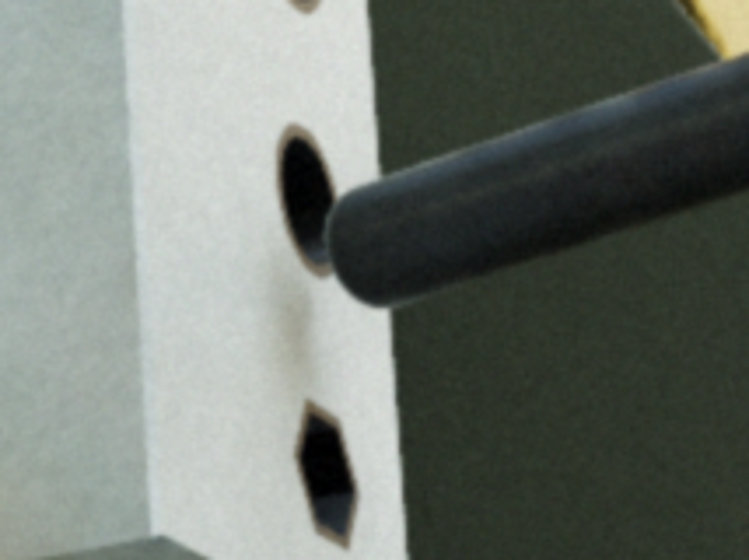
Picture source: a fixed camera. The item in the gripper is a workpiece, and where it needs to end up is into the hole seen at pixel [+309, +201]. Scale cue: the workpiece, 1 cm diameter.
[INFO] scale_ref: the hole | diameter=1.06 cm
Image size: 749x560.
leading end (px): (345, 256)
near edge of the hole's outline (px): (284, 205)
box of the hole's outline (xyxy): [281, 136, 336, 265]
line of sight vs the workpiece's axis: 60°
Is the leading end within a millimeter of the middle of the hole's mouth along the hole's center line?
no
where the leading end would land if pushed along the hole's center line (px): (290, 268)
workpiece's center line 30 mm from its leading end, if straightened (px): (703, 180)
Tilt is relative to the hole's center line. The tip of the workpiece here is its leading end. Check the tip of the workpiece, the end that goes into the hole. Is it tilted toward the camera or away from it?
Away from it
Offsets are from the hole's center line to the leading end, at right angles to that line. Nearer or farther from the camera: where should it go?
farther
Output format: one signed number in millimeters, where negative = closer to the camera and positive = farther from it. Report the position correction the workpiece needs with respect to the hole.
7
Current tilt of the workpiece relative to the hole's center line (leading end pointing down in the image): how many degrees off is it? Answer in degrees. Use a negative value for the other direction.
6
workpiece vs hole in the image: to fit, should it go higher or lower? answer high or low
high
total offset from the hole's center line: 9 mm
